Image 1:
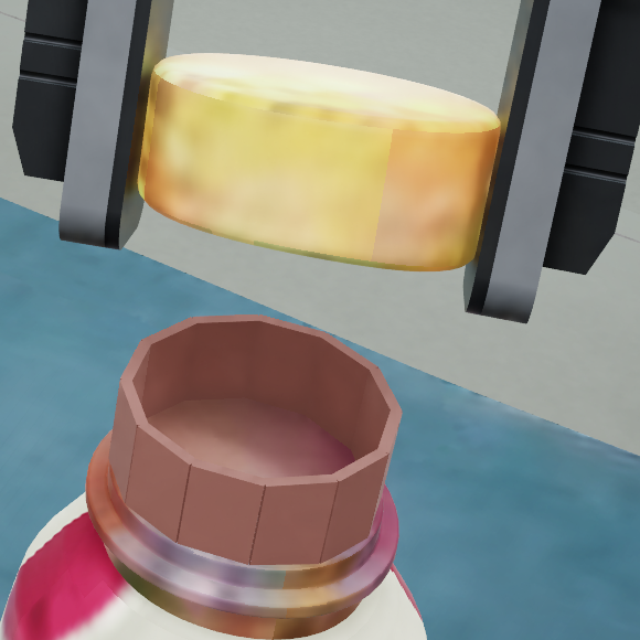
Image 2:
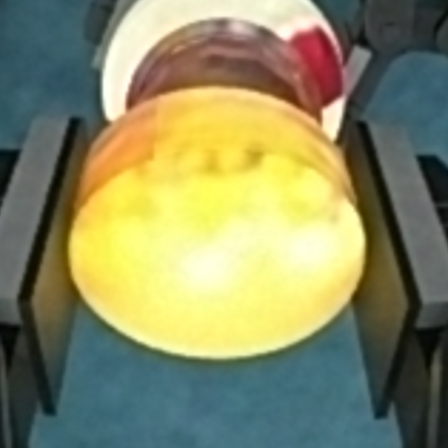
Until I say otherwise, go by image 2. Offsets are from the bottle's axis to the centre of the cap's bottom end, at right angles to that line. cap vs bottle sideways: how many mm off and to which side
1.7 mm, left
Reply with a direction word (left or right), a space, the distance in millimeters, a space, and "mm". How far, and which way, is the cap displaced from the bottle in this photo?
left 1.7 mm
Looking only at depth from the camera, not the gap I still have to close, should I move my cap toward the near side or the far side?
Toward the near side.
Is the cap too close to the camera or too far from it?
Too far
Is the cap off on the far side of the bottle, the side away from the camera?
Yes
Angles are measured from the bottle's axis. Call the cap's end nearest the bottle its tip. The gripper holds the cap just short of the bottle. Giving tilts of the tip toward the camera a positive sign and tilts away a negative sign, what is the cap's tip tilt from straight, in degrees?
+18°
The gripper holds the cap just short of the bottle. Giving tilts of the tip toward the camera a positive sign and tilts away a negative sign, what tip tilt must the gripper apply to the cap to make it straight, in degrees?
-18°
